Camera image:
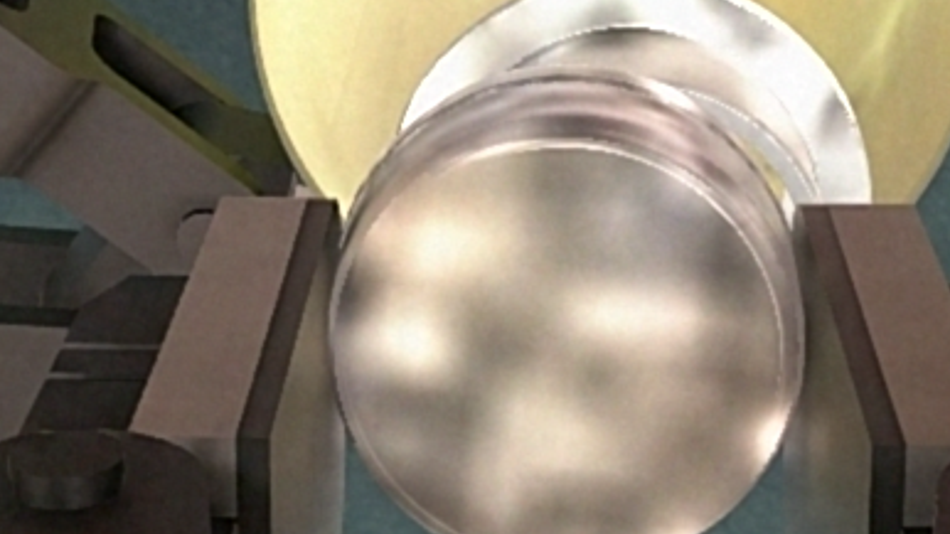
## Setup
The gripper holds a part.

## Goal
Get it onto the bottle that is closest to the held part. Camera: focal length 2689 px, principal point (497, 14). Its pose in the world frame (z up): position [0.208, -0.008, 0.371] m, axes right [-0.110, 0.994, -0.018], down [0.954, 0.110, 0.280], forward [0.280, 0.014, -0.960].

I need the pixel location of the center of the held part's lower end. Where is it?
(566, 287)
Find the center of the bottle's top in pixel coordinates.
(631, 270)
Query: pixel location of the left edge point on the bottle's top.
(430, 279)
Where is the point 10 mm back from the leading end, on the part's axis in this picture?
(565, 341)
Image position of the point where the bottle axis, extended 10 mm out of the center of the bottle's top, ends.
(636, 333)
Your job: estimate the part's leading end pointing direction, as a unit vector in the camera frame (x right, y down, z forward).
[0.03, -0.21, 0.98]
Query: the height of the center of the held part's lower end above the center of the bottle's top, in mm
3.5 mm
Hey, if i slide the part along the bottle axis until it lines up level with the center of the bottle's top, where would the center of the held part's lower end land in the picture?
(566, 266)
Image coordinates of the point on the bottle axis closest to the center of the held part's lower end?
(633, 291)
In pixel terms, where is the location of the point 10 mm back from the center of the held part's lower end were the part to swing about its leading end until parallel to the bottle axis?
(567, 353)
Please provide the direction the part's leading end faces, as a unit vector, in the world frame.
[0.07, 0.02, -1.00]
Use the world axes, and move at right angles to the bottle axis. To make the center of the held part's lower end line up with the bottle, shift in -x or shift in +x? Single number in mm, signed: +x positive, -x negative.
-0.2
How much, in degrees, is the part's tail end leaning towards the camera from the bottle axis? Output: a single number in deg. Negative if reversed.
+4
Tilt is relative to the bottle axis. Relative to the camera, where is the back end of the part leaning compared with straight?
Toward the camera
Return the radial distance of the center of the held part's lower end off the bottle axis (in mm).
4.1 mm
